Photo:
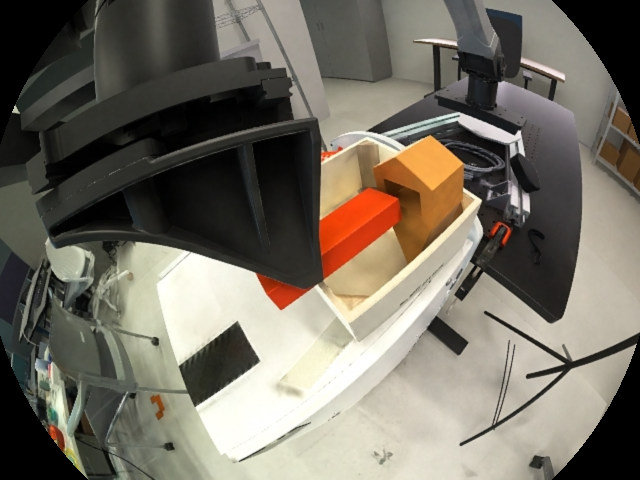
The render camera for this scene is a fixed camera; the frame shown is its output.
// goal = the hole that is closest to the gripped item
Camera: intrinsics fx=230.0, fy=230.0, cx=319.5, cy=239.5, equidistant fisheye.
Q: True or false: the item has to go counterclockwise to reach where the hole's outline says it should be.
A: False.

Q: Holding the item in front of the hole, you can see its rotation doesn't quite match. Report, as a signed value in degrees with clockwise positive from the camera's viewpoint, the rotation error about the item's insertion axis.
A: -4 degrees

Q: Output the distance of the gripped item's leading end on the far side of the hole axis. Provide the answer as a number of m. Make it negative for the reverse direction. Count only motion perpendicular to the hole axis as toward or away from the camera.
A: 0.0107

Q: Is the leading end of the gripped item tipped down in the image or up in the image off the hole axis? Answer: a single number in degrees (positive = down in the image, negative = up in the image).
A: 1

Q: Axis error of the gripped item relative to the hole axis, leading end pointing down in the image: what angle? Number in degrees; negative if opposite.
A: 1

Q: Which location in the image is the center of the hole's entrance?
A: [402, 196]

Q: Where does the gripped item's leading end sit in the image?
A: [385, 202]

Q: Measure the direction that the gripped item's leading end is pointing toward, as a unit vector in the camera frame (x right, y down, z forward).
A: [0.80, -0.56, 0.21]

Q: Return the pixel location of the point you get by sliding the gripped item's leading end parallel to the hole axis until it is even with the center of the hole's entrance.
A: [391, 197]

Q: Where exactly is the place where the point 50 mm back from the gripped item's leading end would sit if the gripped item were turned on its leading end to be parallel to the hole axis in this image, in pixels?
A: [324, 248]

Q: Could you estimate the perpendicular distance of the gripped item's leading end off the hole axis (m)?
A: 0.0113 m
